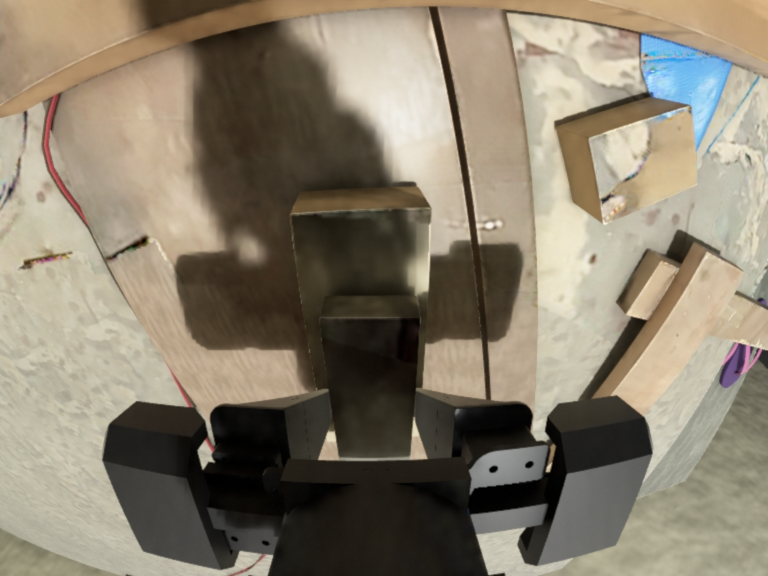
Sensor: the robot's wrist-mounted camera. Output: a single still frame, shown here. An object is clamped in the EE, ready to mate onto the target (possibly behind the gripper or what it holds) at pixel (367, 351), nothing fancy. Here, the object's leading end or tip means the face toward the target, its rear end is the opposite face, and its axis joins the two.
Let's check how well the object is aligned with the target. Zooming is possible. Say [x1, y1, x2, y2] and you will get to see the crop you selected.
[210, 116, 670, 576]
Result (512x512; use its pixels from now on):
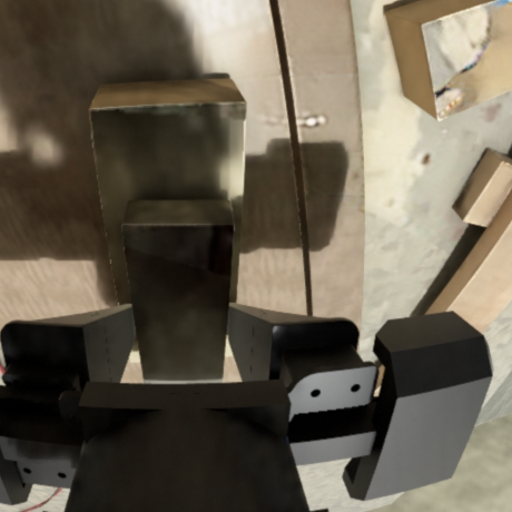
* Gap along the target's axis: 3.8 mm
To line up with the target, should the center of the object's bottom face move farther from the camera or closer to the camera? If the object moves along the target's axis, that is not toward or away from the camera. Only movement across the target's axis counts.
Closer
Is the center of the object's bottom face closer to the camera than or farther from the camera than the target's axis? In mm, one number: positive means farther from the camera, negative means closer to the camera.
18.5
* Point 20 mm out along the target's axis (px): (177, 292)
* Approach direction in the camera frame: [-0.08, -0.50, 0.86]
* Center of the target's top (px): (175, 262)
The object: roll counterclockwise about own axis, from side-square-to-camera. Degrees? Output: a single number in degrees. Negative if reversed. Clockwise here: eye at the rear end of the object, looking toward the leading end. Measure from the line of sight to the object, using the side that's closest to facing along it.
2.4
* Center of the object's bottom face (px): (181, 296)
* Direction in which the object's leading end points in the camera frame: [0.00, -0.51, 0.86]
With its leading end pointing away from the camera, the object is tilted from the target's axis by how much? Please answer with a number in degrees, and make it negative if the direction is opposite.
-0.3
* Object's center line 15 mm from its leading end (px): (180, 320)
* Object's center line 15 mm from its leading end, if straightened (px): (183, 319)
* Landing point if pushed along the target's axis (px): (181, 291)
